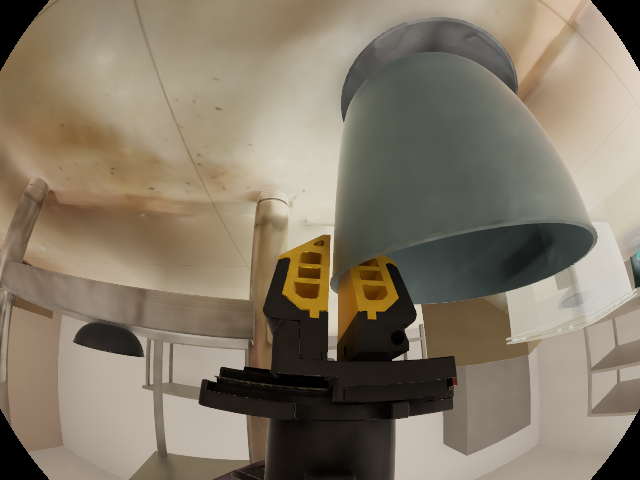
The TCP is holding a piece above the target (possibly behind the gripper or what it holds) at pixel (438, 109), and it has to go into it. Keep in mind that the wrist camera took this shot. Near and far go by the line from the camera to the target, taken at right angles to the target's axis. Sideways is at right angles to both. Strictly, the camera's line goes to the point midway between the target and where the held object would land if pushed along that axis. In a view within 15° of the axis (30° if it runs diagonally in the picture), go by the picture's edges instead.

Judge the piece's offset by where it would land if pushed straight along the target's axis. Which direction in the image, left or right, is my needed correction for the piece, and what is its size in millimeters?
Right, 15.1 mm
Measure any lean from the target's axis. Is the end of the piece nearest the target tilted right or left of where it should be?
right
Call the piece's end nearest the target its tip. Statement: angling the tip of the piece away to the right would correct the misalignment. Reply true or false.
false
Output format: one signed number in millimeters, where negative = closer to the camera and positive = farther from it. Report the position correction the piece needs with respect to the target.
-6.1
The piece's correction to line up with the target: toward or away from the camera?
Toward
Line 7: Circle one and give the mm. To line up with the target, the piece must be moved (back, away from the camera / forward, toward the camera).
Forward, toward the camera, 6.1 mm
